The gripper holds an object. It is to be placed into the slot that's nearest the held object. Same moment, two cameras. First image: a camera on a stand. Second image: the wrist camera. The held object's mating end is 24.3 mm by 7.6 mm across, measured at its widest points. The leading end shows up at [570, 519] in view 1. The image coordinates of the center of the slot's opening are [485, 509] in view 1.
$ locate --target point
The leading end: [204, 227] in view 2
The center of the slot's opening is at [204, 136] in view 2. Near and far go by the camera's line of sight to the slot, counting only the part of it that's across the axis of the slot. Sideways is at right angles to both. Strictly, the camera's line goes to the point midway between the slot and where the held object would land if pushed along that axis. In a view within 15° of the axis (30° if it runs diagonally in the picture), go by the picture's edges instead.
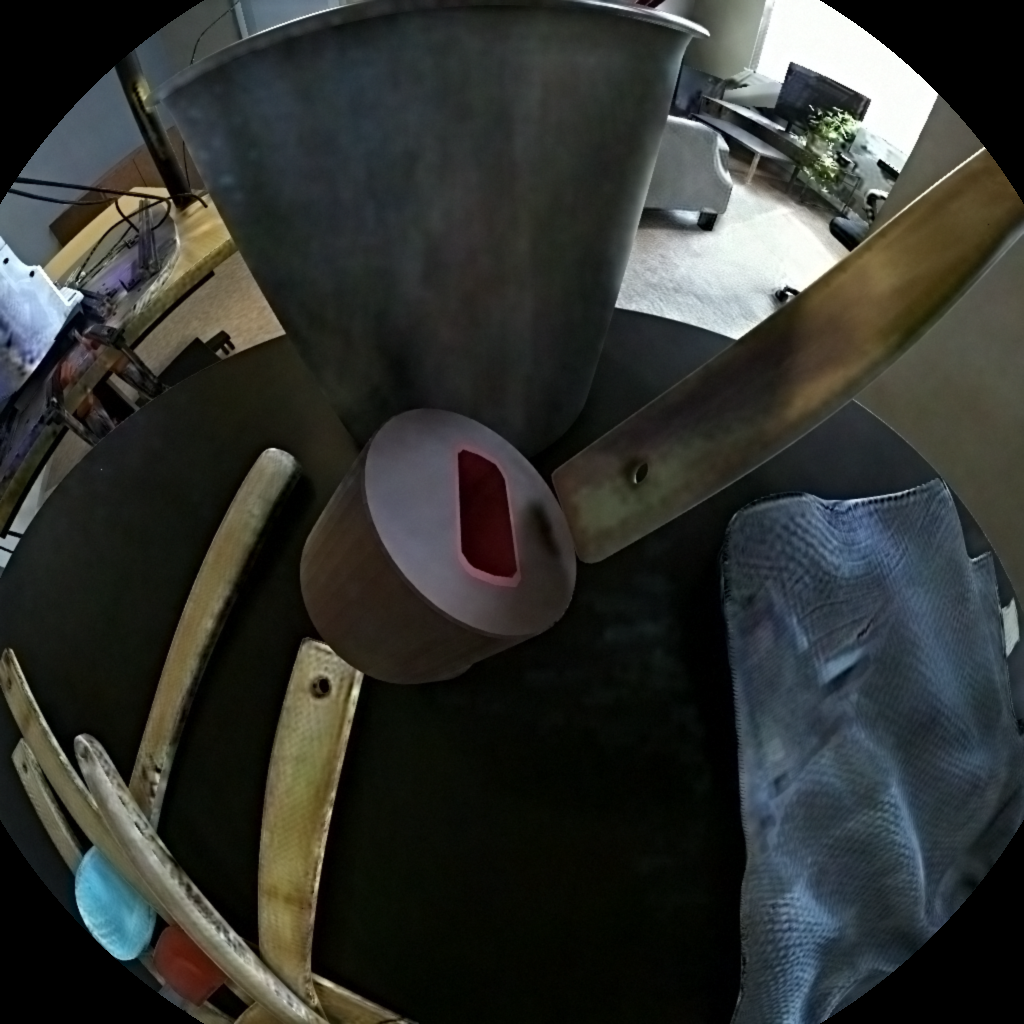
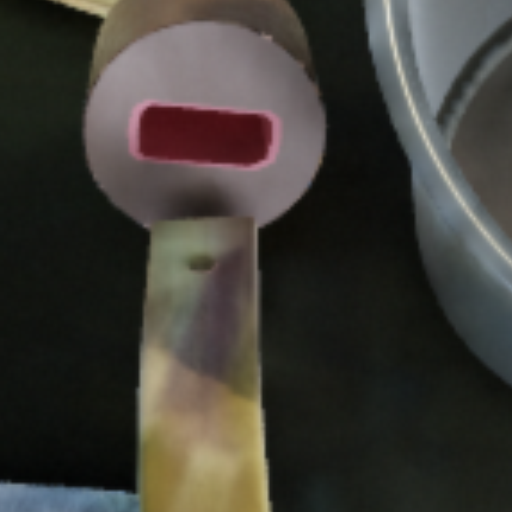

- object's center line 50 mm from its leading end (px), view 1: [759, 383]
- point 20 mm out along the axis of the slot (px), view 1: [555, 451]
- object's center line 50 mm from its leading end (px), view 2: [206, 356]
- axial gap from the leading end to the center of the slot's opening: 5.2 mm
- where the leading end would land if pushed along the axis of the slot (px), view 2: [203, 216]
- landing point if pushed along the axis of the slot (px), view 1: [554, 529]
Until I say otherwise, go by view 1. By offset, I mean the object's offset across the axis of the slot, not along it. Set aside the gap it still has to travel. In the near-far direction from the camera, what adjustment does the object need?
Move it nearer the camera.
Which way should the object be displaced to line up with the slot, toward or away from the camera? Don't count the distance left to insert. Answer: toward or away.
toward
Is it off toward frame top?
No
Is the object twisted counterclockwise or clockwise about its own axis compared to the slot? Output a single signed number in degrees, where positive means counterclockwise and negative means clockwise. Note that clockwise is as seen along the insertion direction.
10
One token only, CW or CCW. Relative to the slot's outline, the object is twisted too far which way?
CCW
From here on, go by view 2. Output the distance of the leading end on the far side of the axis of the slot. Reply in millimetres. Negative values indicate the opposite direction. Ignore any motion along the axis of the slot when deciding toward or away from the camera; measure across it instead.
20.2
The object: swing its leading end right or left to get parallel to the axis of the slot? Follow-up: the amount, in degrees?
0 degrees
